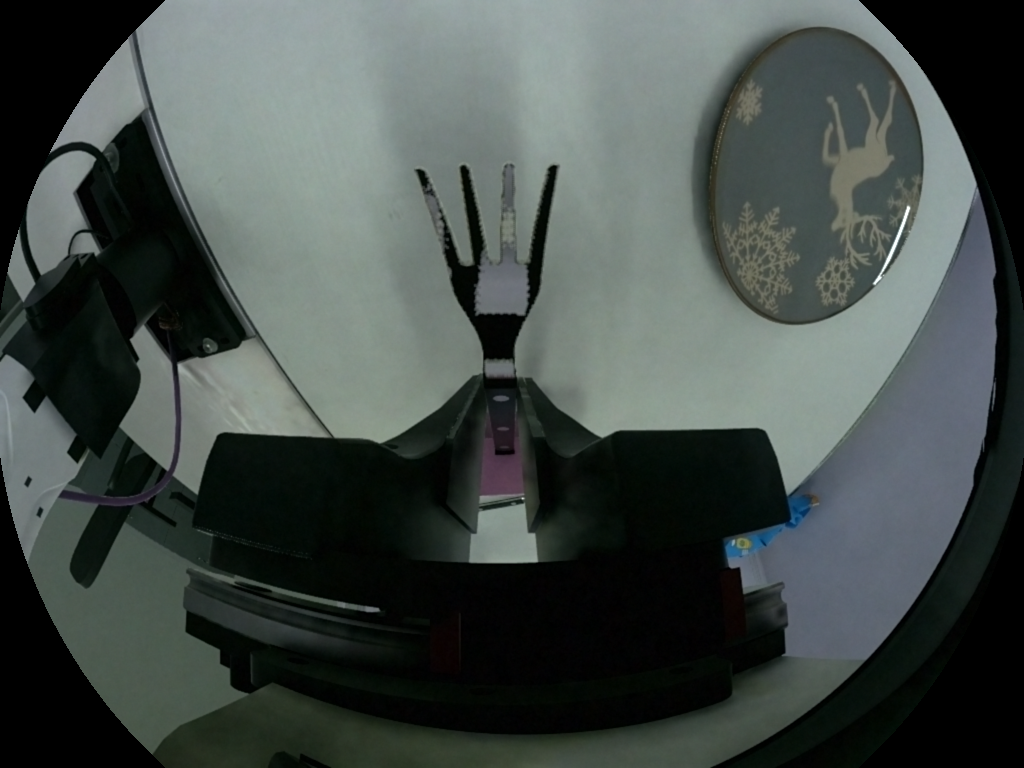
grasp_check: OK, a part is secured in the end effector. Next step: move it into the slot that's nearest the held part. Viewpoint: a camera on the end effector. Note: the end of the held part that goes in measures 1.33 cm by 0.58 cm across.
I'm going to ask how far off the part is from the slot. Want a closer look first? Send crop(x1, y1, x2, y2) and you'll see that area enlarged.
crop(460, 410, 560, 510)
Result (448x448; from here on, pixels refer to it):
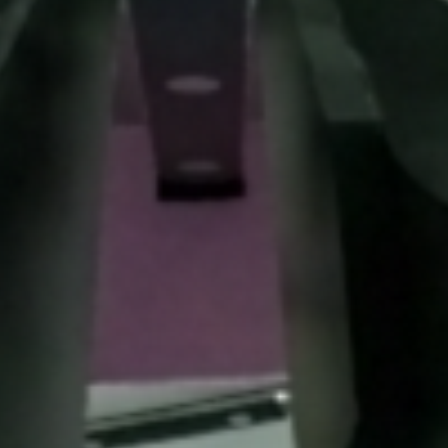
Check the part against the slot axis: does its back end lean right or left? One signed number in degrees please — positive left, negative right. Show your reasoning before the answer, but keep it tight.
Leading end at (199, 165)
50 mm back along its center line: (195, 80)
If it were straight, that would be at (191, 105)
The difference has a component of 3.3 px right
At about 8.12 px/mm, that's 3.3 / 8.12 = 0.4 mm
Its back end leans asin(0.4 / 50) = 0° that way
=> 0
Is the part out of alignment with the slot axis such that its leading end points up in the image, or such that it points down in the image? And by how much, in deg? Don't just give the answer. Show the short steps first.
Leading end at (199, 165)
50 mm back along its center line: (195, 80)
If it were straight, that would be at (191, 105)
The difference has a component of 25.3 px up in the image
At about 7.95 px/mm, that's 25.3 / 7.95 = 3.2 mm
Its back end leans asin(3.2 / 50) = 4° that way, so its leading end points down in the image
=> down, 4°
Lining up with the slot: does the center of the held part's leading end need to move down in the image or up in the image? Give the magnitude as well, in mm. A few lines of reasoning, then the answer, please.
Leading end at (199, 165), slot at (198, 177)
Gap along the axis ≈ 0.8 mm
Pushed straight in, it lands at (200, 166)
Its miss has a component of 11.1 px up in the image
Scale that way ≈ 6.4 px/mm
Offset = 11.1 / 6.4 = 1.7 mm
=> down, 1.7 mm
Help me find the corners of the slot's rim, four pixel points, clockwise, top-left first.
(149, 156), (245, 152), (247, 198), (150, 203)
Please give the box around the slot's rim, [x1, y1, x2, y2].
[149, 152, 247, 203]
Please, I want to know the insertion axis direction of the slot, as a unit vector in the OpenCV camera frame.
[0.00, 0.32, 0.95]
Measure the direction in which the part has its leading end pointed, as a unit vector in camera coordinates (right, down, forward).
[-0.01, 0.38, 0.92]
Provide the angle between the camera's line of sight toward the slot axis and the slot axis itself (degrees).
8°
